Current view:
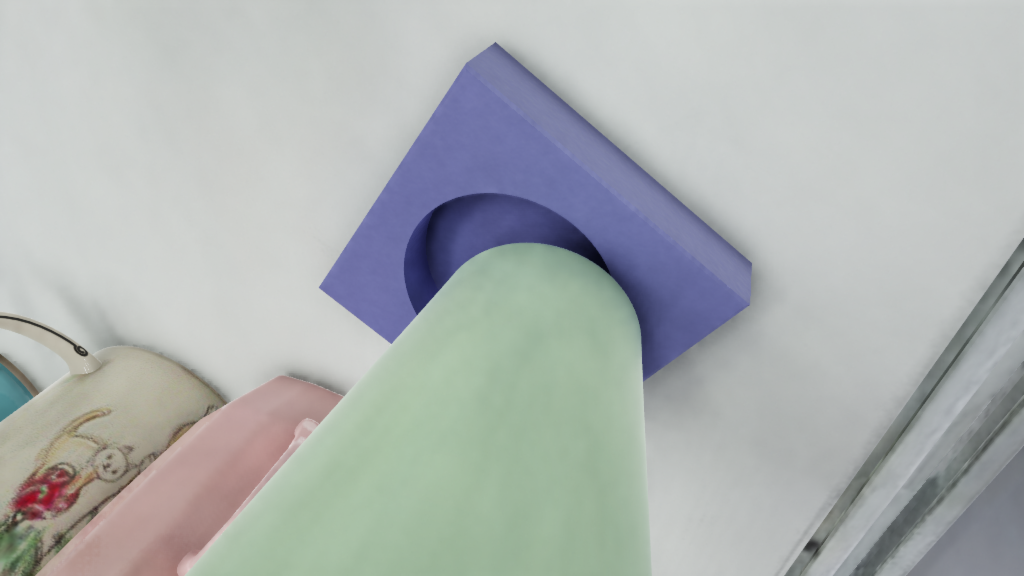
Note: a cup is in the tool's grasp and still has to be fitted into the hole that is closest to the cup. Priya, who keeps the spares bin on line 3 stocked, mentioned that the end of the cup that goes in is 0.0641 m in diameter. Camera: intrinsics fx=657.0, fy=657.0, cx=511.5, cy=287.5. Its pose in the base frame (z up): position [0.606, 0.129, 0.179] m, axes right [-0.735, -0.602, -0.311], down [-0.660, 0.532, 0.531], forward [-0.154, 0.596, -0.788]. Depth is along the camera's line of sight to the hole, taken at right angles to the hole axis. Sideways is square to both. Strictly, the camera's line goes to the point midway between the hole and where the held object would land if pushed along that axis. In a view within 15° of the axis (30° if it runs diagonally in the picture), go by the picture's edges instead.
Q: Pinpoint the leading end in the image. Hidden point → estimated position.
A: (539, 328)
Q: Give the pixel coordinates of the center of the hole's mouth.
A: (505, 295)
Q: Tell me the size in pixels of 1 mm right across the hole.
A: 3.3
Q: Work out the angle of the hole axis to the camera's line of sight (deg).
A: 39°
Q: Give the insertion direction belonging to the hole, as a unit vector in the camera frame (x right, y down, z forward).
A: [0.31, -0.53, 0.79]
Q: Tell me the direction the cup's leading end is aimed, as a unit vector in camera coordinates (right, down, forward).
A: [0.25, -0.53, 0.81]
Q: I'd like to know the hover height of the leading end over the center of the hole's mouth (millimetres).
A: 3.1 mm
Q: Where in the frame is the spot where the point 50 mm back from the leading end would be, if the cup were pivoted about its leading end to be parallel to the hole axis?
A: (482, 447)
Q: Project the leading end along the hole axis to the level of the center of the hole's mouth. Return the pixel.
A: (542, 322)
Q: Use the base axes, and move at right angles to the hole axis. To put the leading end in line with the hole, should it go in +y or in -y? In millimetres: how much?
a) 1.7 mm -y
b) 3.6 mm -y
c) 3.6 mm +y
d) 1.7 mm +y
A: d
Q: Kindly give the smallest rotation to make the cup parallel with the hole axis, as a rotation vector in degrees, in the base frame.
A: [-3, 2, 0]
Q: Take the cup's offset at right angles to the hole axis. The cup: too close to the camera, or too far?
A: Too far
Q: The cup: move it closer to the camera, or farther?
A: Closer
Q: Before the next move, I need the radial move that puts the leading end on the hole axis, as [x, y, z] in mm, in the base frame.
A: [13.8, 1.7, 0.0]
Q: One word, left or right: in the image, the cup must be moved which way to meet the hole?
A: left
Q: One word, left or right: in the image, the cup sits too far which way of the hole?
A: right
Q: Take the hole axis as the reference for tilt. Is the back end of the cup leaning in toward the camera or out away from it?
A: toward
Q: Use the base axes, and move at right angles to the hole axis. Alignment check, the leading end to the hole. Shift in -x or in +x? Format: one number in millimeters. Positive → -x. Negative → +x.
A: -13.8
